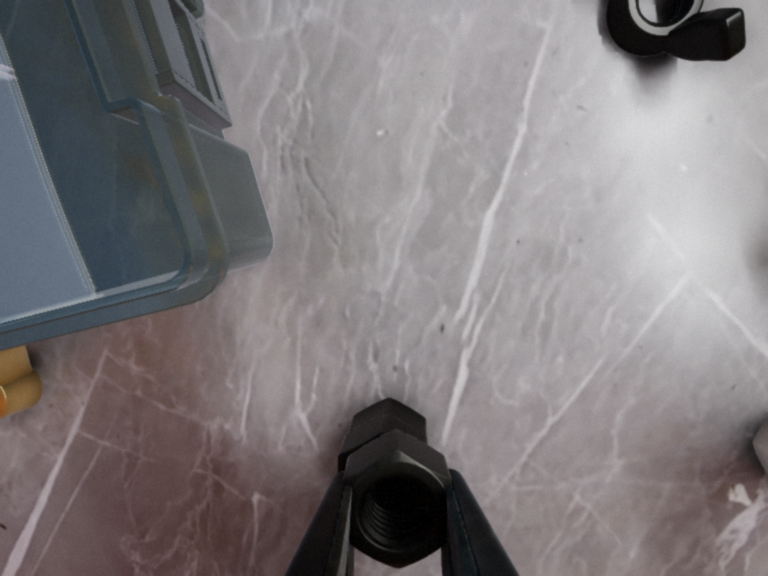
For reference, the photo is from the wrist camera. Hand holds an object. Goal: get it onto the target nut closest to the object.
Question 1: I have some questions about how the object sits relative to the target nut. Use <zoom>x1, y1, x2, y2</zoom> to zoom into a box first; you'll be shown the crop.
<zoom>330, 340, 530, 540</zoom>
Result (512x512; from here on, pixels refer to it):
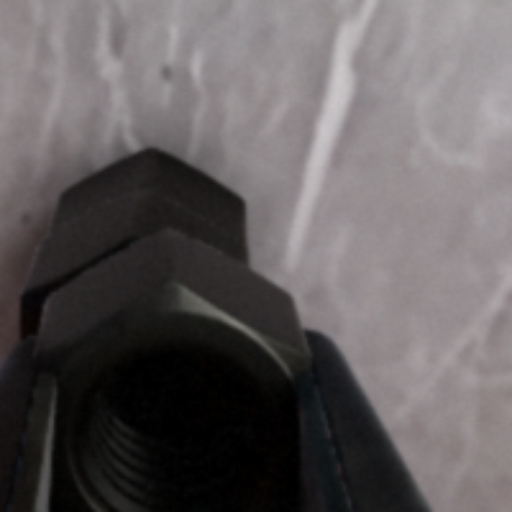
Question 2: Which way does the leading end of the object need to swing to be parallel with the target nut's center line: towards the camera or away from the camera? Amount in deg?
6 degrees towards
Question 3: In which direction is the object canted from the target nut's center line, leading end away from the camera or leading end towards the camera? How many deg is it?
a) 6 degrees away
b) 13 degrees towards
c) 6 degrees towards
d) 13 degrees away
a
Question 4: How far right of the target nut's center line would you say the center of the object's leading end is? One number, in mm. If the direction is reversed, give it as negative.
3.4
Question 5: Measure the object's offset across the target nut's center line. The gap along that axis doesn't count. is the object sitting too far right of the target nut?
yes
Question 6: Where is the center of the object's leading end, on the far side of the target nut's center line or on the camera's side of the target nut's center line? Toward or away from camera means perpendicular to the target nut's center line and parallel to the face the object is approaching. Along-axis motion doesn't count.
camera's side
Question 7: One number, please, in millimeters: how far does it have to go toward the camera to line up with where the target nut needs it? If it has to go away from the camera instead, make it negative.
-4.1 mm
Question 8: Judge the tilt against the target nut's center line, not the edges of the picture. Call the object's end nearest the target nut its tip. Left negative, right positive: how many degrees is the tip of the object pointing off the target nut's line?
-4°
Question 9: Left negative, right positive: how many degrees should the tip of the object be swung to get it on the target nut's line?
4°
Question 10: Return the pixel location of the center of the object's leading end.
[170, 360]
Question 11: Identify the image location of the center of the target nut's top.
[134, 366]
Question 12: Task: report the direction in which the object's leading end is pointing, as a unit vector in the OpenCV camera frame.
[0.01, -0.06, 1.00]
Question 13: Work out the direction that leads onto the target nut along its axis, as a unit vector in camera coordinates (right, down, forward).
[0.09, -0.15, 0.98]
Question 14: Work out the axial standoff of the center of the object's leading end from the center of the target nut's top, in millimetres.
4.1
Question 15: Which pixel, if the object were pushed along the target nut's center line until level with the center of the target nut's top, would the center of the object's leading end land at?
[172, 334]
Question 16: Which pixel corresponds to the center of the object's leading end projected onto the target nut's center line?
[130, 393]
